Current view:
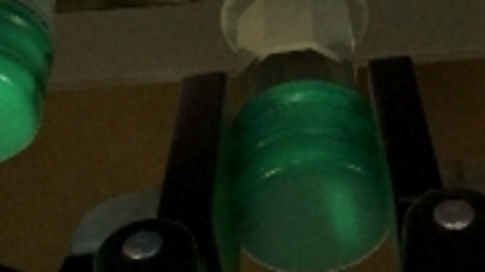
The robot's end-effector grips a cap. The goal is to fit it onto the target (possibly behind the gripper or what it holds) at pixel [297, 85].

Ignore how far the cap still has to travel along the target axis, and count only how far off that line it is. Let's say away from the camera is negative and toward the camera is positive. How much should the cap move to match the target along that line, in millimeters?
+3.4 mm

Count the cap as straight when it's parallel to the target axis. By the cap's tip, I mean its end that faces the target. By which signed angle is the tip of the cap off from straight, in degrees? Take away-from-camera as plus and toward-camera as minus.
+6°

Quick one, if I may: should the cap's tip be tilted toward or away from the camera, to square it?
Toward

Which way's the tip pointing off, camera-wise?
Away from the camera.

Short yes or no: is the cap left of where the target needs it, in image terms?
No

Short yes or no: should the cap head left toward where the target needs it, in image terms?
Yes
